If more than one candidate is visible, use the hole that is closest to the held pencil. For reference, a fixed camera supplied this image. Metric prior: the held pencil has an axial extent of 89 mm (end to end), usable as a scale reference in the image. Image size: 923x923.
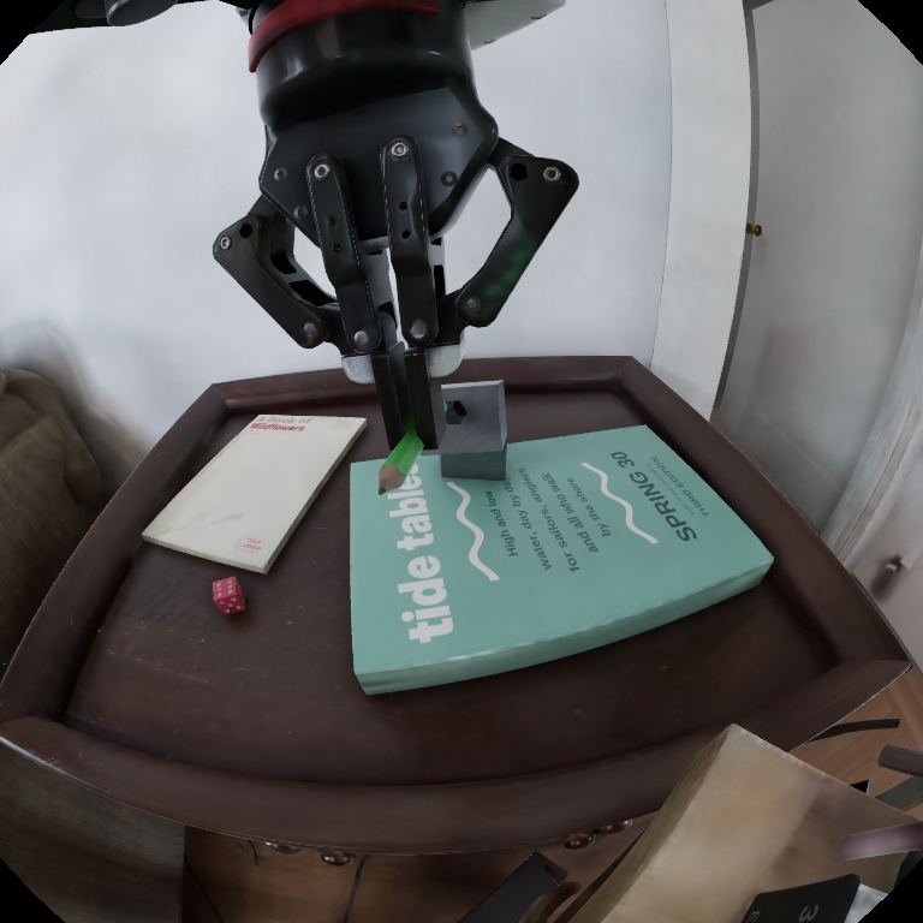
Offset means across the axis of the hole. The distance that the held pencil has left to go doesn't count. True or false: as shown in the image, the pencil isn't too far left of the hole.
False

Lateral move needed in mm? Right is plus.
6 mm

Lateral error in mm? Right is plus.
-6 mm

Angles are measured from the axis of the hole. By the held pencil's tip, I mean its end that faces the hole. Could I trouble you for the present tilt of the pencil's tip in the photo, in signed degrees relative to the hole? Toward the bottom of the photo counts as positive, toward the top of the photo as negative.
-9.6°

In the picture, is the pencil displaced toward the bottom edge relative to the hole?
No
